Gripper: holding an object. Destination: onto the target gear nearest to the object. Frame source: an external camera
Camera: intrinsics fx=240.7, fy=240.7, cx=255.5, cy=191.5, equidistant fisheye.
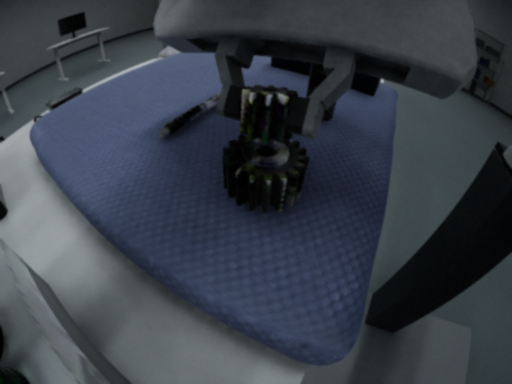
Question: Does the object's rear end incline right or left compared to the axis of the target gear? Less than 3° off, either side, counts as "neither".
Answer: neither
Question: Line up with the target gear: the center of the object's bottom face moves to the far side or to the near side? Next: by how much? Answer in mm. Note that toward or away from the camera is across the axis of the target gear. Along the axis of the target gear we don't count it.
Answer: Near side, 4 mm
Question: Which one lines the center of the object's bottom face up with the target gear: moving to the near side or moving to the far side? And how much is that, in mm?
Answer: Near side, 4 mm
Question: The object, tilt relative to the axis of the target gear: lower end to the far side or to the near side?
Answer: Near side
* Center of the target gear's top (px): (266, 149)
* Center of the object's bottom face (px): (266, 133)
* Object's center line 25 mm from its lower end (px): (270, 89)
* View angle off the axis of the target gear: 55°
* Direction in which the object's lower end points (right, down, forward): [-0.06, 0.81, 0.58]
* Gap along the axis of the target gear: 9 mm
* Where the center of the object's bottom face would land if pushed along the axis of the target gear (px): (265, 145)
